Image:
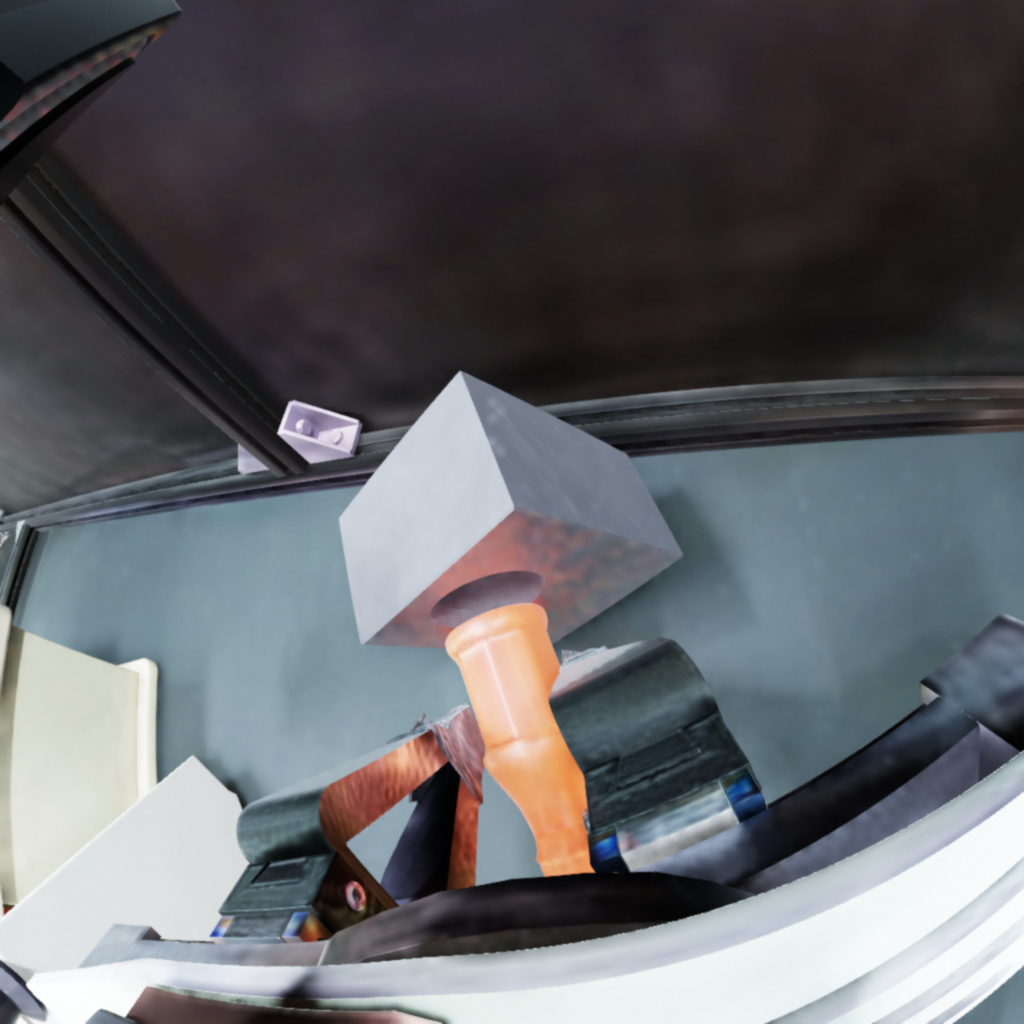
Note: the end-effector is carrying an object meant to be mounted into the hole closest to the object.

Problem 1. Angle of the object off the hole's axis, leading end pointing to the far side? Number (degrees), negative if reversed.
-4
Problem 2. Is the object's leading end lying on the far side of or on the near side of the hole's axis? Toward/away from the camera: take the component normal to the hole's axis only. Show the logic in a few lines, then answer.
Leading end at (493, 624), hole at (488, 601)
Gap along the axis ≈ 1.4 mm
Pushed straight in, it lands at (492, 620)
Its miss has a component of 18.4 px to the far side
Scale that way ≈ 1.36 px/mm
Offset = 18.4 / 1.36 = 13.5 mm
Answer: Far side
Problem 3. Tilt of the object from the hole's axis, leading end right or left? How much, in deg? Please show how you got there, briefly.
Leading end at (493, 624)
50 mm back along its center line: (554, 789)
If it were straight, that would be at (551, 790)
The difference has a component of 3.5 px right
At about 3.83 px/mm, that's 3.5 / 3.83 = 0.9 mm
Its tail end leans asin(0.9 / 50) = 1° that way, so its leading end points left
Answer: Left, 1°
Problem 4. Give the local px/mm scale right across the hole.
3.8
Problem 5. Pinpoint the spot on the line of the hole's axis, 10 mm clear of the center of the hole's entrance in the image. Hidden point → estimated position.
(499, 635)
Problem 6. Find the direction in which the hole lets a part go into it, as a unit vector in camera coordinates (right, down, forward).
[-0.31, -0.79, 0.53]
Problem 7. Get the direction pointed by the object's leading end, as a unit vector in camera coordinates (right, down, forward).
[-0.33, -0.82, 0.47]
